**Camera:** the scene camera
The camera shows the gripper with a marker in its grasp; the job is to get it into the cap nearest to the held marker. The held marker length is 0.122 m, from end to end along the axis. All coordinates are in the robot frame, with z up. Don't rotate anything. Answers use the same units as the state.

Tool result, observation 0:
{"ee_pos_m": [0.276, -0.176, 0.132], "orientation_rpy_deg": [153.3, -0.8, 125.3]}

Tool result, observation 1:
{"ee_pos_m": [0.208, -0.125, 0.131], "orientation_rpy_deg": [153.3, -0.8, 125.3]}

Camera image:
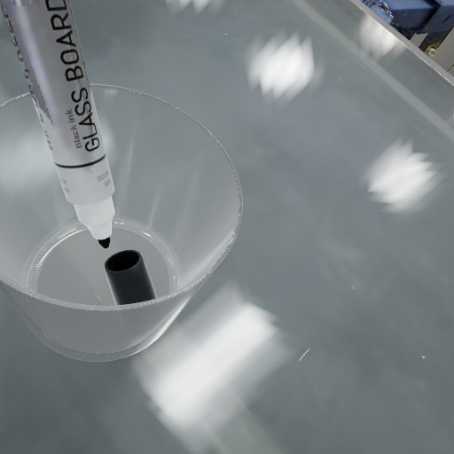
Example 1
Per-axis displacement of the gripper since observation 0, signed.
[-0.068, 0.051, -0.001]
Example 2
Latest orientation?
[153.3, -0.8, 125.3]
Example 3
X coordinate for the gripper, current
0.208
